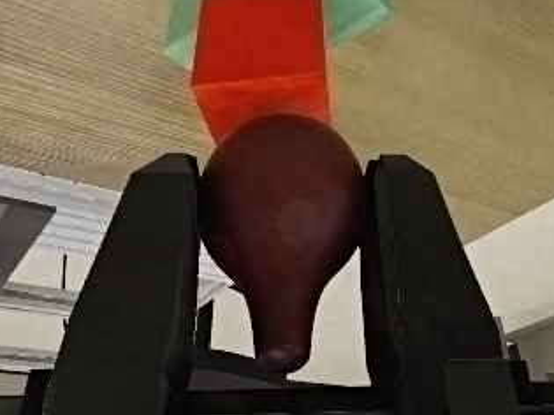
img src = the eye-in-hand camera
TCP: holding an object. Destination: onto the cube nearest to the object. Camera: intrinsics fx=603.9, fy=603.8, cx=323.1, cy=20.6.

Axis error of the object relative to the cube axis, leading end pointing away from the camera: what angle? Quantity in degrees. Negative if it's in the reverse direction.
12

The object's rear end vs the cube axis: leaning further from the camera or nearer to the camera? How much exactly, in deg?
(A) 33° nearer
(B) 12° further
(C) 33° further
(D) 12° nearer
D

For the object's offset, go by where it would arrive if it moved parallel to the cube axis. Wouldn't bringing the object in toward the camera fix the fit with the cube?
No

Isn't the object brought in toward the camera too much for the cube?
Yes

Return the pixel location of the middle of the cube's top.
[268, 118]

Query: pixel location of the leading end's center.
[283, 163]

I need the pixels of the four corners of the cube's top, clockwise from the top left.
[188, 87], [325, 73], [337, 144], [219, 156]

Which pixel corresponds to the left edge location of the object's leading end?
[210, 163]

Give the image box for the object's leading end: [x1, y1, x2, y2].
[210, 111, 353, 209]

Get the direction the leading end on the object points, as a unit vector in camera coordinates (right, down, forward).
[-0.05, -0.58, 0.81]

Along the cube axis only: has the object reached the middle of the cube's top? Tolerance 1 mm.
no

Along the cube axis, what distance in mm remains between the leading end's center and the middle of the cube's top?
15 mm

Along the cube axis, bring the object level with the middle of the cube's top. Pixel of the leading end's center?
[283, 101]
